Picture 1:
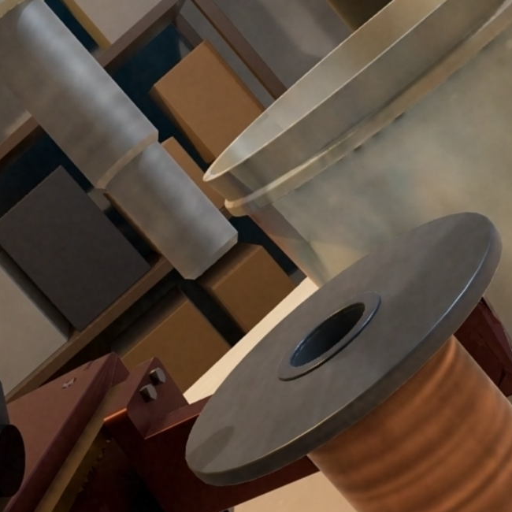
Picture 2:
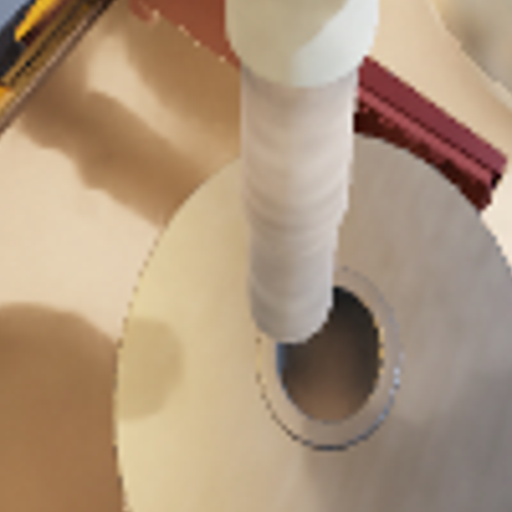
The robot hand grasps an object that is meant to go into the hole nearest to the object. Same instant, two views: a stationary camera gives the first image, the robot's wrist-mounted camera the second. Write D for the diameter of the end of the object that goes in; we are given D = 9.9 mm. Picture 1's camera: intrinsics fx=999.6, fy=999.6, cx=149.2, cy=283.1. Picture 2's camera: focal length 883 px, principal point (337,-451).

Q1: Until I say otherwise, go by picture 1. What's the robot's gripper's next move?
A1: Tilt the object's upper end 7 degrees towards the camera, pivoting on its leading end. Move the object 5.0 mm right and 2.7 mm away from the camera. Then slide it straight in.
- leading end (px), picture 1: (215,260)
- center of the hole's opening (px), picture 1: (326,334)
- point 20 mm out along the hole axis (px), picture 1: (237,231)
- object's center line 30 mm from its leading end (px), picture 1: (75,101)
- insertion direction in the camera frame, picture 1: [0.66, 0.74, 0.12]
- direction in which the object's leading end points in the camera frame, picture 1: [0.66, 0.75, -0.01]
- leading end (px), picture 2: (289,298)
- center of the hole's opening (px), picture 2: (329,349)
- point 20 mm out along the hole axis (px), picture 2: (334,275)
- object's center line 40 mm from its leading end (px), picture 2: (300,53)
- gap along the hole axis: 19.2 mm
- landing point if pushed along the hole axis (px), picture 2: (287,369)
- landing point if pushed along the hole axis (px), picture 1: (303,360)

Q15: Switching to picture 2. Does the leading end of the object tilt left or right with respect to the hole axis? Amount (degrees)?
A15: 0 degrees
